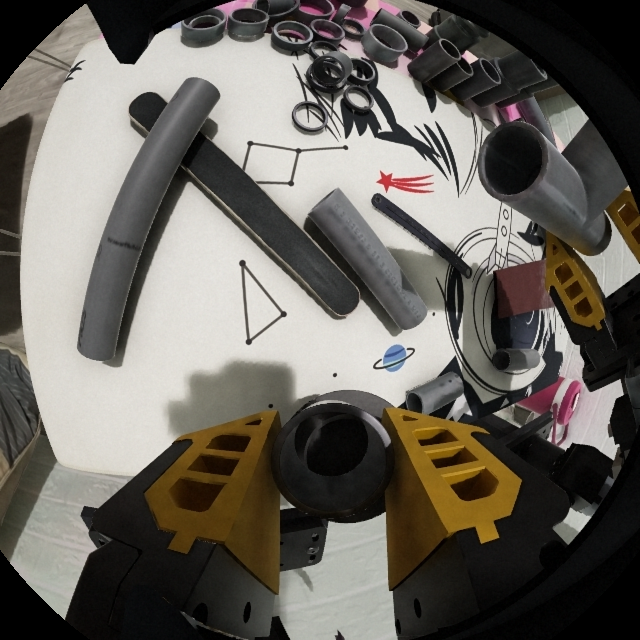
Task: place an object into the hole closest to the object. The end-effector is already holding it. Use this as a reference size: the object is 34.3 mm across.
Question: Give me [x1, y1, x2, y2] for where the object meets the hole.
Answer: [200, 330, 390, 520]
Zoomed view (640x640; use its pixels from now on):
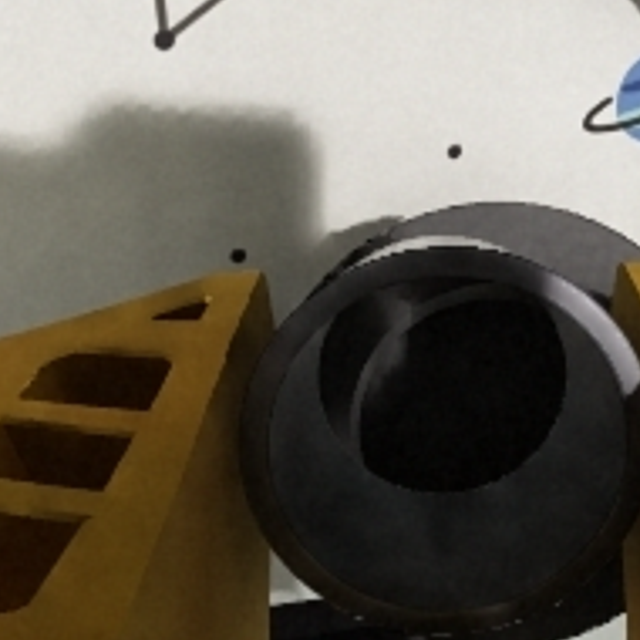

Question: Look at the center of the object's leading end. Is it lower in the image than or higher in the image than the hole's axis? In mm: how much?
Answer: 6.1 mm higher

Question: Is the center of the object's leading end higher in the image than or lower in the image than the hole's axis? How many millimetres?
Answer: 6.1 mm higher

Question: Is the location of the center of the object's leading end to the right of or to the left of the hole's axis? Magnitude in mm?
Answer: 7.5 mm left

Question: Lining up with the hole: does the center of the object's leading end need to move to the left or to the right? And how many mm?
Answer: 7.5 mm right

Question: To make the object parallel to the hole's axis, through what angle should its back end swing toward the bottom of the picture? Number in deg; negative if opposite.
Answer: -13

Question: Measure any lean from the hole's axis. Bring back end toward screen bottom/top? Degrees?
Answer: Toward screen top, 13°

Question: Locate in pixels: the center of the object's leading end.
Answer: (442, 377)

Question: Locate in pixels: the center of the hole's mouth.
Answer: (501, 426)

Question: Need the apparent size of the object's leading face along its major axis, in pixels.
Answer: 290

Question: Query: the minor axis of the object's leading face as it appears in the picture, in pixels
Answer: 274

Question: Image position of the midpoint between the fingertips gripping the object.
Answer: (442, 298)

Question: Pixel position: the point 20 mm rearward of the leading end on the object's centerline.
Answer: (445, 413)

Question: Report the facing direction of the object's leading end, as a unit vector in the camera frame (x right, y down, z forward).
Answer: [0.02, 0.27, 0.96]

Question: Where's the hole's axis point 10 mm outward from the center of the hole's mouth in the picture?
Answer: (508, 425)

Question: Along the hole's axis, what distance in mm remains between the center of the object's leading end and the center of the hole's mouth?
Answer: Can't tell exactly from nearly end-on: probably 3 to 16 mm. A side view would settle it.

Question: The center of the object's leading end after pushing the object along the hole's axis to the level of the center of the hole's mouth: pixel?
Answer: (441, 381)

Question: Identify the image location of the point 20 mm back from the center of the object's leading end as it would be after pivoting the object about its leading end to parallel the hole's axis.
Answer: (445, 366)
